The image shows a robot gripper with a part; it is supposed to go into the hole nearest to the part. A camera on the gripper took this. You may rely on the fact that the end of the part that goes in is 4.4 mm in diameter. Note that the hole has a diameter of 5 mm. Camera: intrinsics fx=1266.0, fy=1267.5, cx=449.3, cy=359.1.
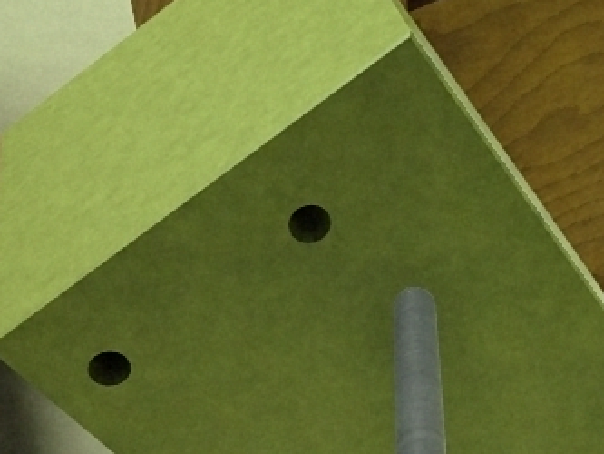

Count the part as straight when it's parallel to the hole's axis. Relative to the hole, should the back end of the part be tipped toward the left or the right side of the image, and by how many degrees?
Toward the right side, 10 degrees
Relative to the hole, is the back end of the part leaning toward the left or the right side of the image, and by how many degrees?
Toward the left side, 10 degrees
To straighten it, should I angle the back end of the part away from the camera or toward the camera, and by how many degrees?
Away from the camera, 6 degrees
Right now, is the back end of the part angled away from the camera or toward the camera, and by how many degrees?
Toward the camera, 6 degrees
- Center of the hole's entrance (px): (309, 224)
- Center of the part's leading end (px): (414, 297)
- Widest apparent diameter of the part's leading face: 39 px
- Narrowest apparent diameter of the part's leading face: 34 px
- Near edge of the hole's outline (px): (302, 206)
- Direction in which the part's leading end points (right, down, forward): [-0.05, -0.53, 0.85]
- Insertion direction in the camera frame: [-0.25, -0.56, 0.79]
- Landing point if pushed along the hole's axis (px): (377, 212)
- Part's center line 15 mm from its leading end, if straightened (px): (449, 378)
